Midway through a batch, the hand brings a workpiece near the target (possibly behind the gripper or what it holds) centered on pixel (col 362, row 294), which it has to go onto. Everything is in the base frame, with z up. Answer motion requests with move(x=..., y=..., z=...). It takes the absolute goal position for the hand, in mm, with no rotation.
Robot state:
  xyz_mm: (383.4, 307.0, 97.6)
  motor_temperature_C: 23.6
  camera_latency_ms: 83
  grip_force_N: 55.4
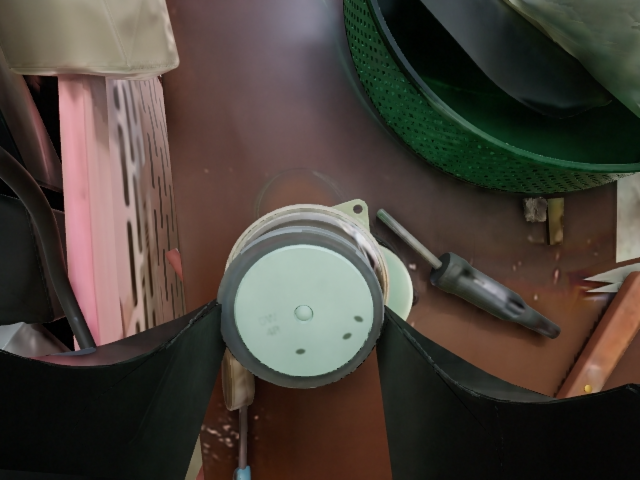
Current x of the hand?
383.4
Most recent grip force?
55.4 N
